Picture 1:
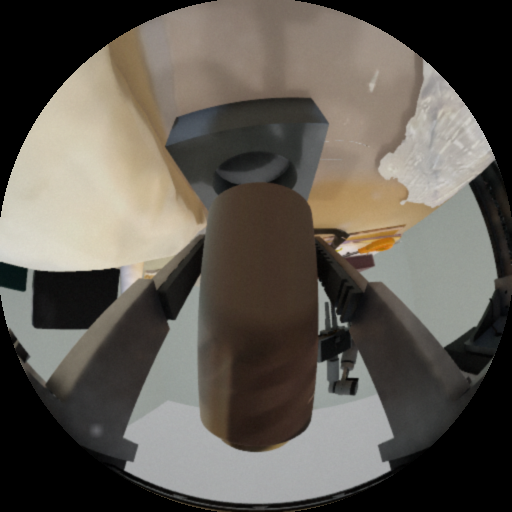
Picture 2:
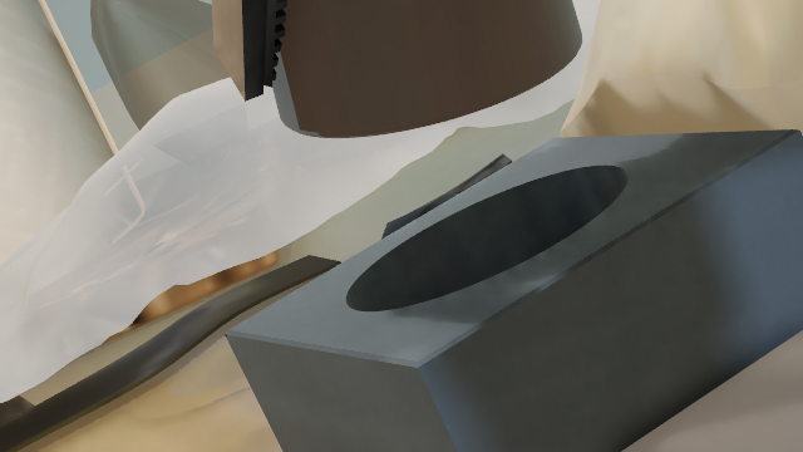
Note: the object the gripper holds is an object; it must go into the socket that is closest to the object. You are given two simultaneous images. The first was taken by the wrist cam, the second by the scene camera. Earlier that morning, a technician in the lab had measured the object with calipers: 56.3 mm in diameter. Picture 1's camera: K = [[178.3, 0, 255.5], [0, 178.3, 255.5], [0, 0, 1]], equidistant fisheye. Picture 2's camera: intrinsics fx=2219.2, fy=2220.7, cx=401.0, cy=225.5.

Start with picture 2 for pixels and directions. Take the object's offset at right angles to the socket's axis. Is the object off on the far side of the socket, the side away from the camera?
No
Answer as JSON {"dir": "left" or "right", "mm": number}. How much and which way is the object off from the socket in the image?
{"dir": "right", "mm": 3.0}
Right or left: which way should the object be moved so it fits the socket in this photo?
left
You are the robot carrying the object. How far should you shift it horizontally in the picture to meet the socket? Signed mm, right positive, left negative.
-3.0 mm
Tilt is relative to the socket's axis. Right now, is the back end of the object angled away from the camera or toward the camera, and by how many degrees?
Toward the camera, 7 degrees
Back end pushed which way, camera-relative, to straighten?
Away from the camera.
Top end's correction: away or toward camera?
away
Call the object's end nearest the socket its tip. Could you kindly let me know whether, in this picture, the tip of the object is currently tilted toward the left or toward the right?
The tip is tilted toward the left.
